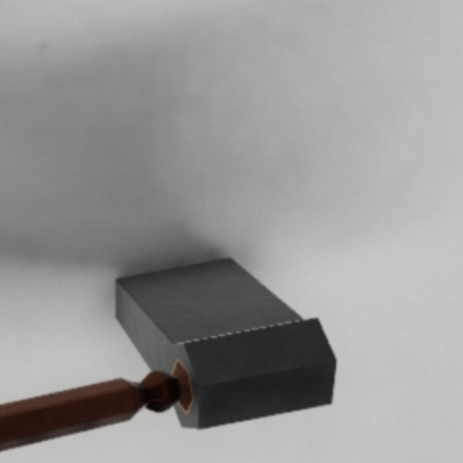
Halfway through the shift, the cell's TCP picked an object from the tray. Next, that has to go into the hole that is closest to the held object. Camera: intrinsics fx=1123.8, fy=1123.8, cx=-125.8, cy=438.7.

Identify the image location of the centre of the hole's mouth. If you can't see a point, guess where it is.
(182, 386)

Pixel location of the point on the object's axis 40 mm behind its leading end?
(11, 424)

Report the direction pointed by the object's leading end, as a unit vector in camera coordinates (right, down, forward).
[0.89, -0.19, 0.42]

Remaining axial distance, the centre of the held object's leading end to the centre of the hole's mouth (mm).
2 mm

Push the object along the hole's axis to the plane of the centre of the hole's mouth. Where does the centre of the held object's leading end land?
(181, 386)

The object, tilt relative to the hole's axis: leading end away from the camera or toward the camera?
away

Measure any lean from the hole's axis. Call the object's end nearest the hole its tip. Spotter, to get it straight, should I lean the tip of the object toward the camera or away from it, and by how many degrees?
Toward the camera, 22°

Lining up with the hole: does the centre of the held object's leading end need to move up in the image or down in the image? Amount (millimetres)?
0 mm

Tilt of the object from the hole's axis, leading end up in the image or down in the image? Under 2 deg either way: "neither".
neither

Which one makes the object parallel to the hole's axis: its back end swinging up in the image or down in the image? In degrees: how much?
up, 1 deg

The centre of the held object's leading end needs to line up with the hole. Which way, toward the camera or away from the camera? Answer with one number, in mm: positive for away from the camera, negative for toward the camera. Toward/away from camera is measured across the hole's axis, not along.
0

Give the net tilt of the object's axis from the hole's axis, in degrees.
22 deg
